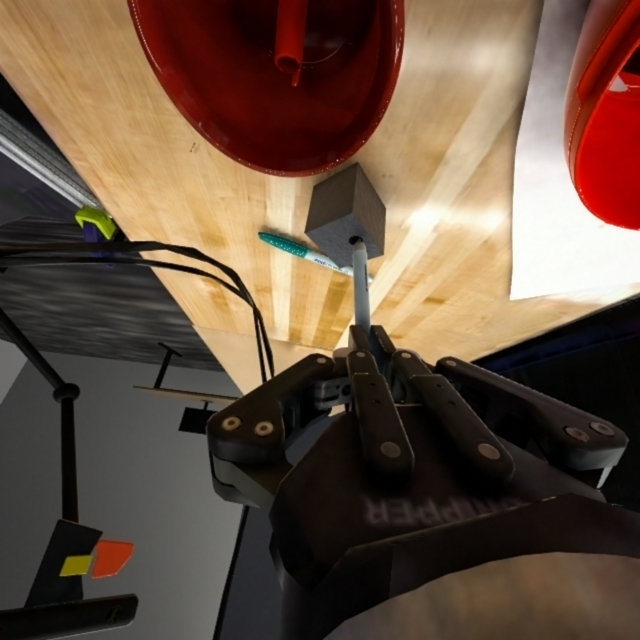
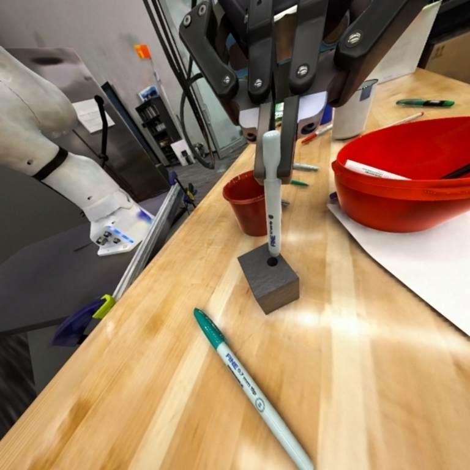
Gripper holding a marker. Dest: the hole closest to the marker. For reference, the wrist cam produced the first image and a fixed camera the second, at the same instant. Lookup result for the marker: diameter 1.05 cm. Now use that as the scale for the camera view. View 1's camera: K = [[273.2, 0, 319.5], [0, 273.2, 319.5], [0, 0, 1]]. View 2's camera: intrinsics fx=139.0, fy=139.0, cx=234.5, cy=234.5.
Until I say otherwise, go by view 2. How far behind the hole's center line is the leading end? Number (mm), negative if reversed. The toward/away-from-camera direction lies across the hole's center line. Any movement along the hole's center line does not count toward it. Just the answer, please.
3.8
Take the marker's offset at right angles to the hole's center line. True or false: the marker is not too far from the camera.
False
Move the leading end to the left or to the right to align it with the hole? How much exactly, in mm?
left, 3.4 mm
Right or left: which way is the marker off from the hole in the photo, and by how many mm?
Right, 3.4 mm
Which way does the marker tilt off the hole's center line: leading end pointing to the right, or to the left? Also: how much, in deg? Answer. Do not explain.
left, 6 deg
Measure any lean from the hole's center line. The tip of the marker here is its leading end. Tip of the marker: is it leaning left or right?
Left.
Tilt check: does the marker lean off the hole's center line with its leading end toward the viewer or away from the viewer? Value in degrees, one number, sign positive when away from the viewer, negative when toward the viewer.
1
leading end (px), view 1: (359, 238)
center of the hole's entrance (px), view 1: (355, 240)
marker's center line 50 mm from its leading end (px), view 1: (361, 296)
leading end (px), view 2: (274, 257)
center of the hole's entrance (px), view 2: (272, 261)
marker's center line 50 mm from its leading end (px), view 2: (273, 221)
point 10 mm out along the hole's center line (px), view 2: (270, 256)
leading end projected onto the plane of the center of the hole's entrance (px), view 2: (275, 257)
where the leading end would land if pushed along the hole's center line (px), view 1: (359, 237)
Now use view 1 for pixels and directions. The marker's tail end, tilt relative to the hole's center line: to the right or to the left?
right
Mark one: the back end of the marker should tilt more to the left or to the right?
left
